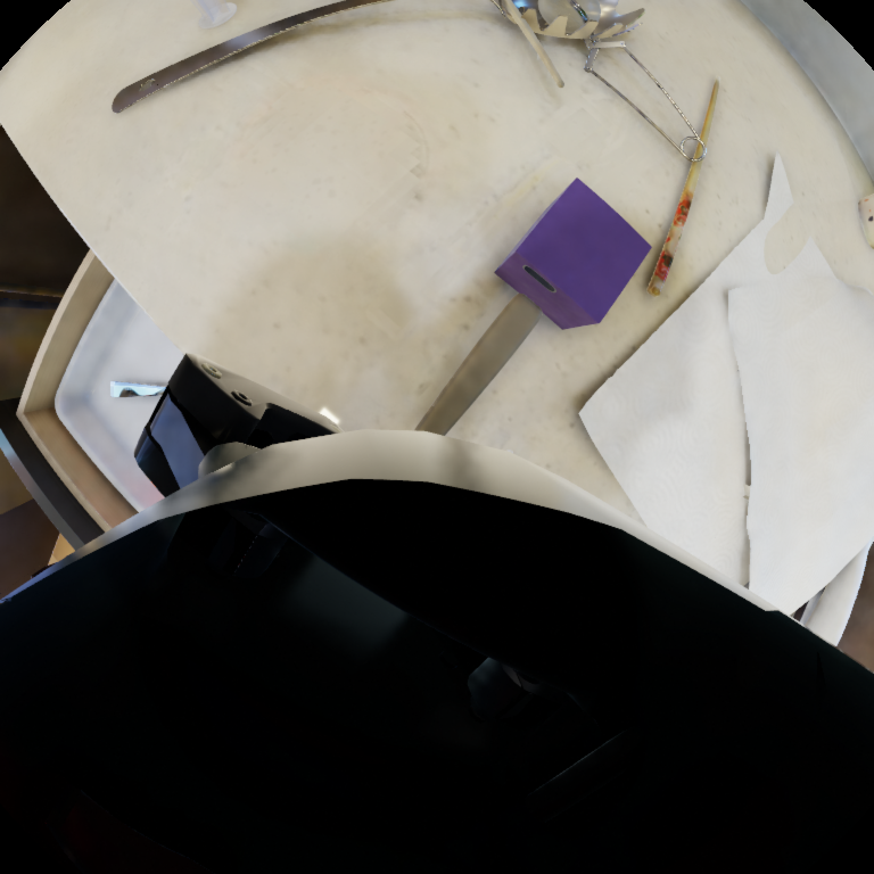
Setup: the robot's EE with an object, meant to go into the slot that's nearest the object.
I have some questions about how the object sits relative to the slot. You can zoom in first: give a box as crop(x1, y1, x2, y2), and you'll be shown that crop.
crop(430, 270, 590, 430)
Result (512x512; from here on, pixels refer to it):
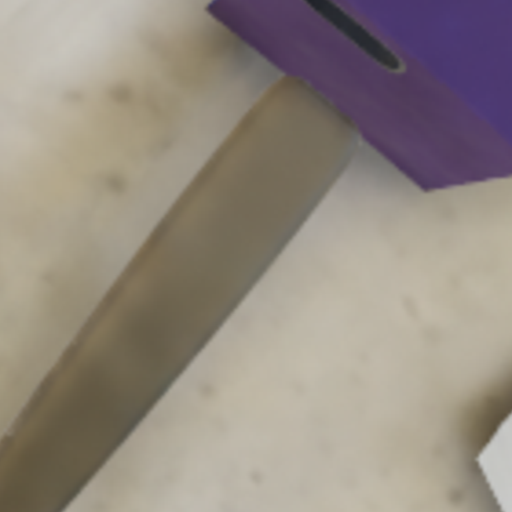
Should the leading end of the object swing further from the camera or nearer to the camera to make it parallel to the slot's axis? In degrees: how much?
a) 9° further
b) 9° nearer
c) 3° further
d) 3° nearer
c
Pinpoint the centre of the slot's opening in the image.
[351, 29]
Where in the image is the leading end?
[327, 100]
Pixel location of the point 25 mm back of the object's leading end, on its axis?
[211, 247]
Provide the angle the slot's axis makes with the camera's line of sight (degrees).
69
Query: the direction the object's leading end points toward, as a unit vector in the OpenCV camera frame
[0.61, -0.78, -0.16]
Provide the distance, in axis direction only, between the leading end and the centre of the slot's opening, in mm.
10.0
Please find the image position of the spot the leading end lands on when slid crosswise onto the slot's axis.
[308, 85]
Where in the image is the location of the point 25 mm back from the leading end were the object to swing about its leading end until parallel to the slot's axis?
[214, 248]
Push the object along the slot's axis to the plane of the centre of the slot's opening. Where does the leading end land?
[371, 44]
